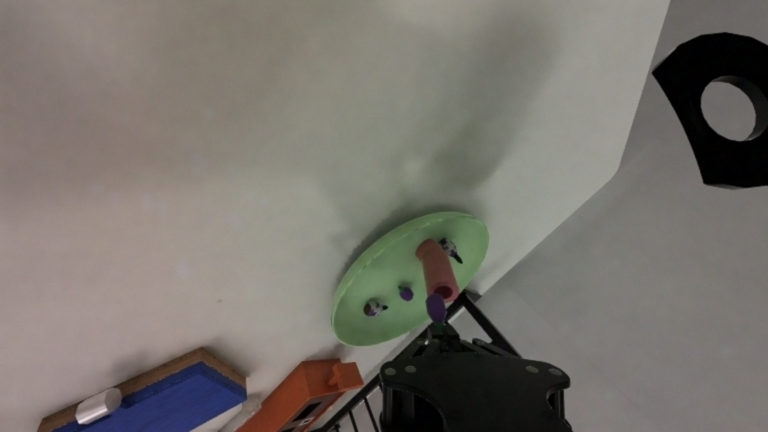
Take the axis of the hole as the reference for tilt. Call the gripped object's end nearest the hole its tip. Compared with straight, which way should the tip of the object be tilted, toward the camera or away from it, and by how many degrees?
Away from the camera, 7°

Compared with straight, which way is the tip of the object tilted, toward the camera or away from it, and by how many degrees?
Toward the camera, 7°

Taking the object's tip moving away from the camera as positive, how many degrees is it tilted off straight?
-7°

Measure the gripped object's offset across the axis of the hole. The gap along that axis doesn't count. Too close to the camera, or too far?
Too close.

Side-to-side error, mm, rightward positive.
-9 mm
